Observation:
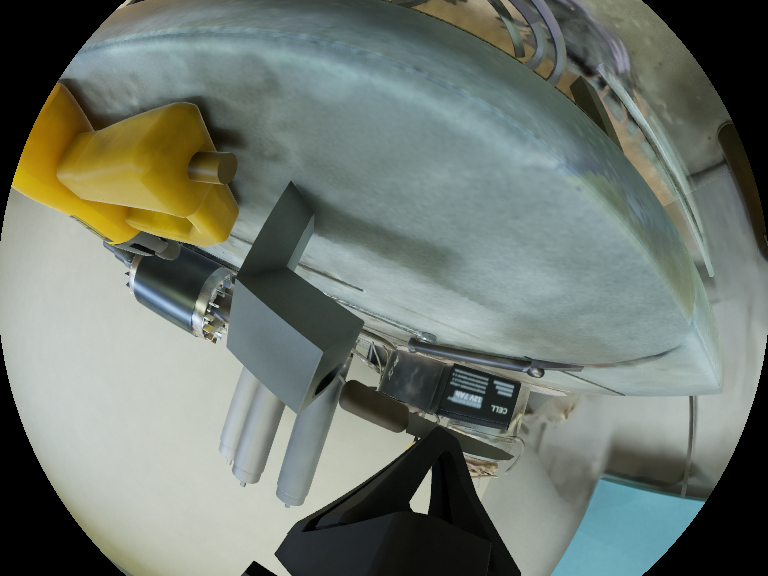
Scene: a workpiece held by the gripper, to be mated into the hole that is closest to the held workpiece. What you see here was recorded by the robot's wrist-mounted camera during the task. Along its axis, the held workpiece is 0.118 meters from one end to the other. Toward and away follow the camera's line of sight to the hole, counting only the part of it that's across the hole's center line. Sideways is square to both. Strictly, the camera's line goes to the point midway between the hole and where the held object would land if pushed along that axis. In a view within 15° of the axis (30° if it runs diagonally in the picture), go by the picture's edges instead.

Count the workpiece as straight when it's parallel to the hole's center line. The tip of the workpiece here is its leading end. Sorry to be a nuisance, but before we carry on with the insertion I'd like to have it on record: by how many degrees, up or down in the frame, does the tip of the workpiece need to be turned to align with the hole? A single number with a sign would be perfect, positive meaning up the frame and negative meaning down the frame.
+9°
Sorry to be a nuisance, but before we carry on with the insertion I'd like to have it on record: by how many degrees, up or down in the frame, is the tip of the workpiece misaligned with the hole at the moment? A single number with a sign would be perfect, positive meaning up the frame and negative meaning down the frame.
-9°
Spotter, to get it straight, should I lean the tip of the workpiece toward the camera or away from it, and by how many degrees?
Away from the camera, 22°
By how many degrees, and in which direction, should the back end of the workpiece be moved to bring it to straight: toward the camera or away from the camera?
22°, toward the camera
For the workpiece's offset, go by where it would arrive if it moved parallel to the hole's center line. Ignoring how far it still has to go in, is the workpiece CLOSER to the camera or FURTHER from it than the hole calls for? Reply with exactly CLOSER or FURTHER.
FURTHER
